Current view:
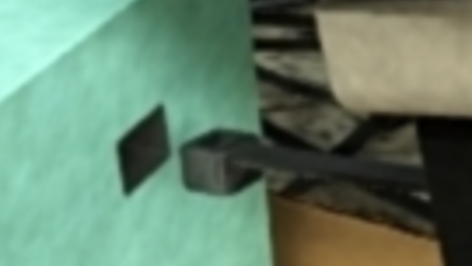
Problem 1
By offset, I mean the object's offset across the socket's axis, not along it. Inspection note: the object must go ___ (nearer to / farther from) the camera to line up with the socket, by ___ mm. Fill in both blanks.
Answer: Farther from, 2.1 mm
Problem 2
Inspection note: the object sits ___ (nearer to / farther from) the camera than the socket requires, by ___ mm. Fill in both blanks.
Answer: Nearer to, 2.1 mm
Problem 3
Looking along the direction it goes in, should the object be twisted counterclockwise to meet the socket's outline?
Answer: Yes.
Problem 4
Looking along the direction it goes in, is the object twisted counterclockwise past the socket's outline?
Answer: No.
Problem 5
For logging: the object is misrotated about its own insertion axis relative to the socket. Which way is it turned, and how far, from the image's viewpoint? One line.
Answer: clockwise 9 degrees
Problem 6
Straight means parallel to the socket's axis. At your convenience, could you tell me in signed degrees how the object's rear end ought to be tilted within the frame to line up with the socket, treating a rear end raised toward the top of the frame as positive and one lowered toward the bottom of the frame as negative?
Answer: -4°
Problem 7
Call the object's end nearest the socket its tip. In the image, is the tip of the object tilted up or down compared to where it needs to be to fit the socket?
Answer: down
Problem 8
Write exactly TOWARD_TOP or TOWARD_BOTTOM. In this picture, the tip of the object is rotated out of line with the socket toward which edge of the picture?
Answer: TOWARD_BOTTOM
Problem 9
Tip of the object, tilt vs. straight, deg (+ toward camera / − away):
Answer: -14°
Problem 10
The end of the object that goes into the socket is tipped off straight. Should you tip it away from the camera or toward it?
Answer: toward
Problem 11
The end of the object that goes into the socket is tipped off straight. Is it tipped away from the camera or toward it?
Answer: away
